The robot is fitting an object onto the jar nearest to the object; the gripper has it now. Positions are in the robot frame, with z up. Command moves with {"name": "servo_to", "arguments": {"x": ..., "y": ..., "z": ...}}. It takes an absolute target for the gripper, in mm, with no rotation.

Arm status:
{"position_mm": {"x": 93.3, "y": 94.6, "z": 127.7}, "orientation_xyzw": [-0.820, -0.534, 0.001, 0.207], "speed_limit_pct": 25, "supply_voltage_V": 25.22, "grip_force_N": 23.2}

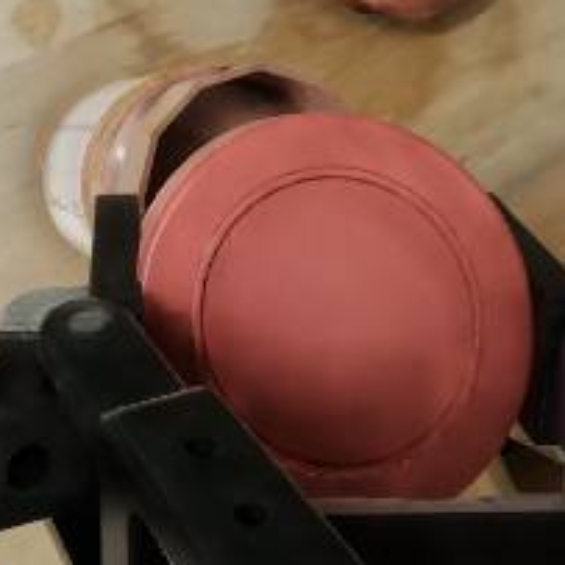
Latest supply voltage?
25.22 V
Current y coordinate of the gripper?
94.6
